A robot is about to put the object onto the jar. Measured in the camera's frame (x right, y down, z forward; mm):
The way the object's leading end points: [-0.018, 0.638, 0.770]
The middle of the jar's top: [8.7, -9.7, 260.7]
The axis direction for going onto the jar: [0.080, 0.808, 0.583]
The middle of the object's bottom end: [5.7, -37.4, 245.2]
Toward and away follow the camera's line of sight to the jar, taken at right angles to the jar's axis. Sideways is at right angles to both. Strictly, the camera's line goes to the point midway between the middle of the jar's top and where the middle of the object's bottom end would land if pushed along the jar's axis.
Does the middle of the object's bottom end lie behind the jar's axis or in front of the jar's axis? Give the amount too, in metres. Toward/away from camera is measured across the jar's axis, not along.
0.004 m behind

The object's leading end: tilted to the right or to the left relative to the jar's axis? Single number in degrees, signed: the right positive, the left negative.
-5

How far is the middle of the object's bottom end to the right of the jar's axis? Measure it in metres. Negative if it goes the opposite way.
0.000

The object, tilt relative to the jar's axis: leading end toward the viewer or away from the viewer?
Away
